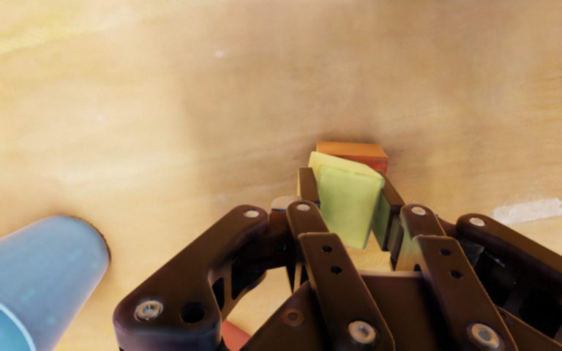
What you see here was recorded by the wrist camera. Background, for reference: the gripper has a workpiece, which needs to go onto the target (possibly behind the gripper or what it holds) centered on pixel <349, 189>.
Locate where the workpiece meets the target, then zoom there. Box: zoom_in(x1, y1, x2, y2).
zoom_in(260, 150, 430, 320)
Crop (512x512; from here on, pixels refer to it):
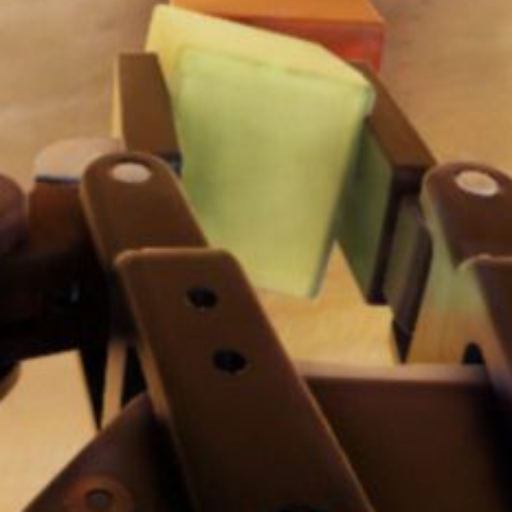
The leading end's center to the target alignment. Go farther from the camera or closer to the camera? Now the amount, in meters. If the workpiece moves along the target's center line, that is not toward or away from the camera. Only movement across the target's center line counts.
0.005 m farther
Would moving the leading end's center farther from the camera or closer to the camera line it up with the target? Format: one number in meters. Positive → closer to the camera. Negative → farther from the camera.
-0.005
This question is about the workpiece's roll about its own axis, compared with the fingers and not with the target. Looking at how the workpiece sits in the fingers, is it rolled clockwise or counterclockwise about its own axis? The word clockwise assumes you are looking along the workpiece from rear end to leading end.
Clockwise
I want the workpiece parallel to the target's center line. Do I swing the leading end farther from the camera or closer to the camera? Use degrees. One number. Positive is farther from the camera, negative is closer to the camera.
-5
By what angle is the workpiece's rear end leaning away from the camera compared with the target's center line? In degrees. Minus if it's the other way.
-5
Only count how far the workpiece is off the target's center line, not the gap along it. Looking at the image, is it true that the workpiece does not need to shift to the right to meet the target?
No
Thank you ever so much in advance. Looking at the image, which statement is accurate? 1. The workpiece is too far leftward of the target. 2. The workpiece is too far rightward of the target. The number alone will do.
1
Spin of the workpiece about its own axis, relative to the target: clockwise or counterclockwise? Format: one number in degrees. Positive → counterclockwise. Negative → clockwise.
-9
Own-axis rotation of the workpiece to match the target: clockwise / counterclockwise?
Counterclockwise
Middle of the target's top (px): (268, 118)
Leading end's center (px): (217, 114)
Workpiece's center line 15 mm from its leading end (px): (223, 140)
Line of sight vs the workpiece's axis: 17°
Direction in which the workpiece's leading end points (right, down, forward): [0.08, -0.25, 0.97]
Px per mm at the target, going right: 5.7
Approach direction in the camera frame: [0.07, -0.34, 0.94]
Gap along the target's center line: 0.005 m
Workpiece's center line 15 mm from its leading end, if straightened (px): (224, 149)
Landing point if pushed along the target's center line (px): (215, 103)
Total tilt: 5°
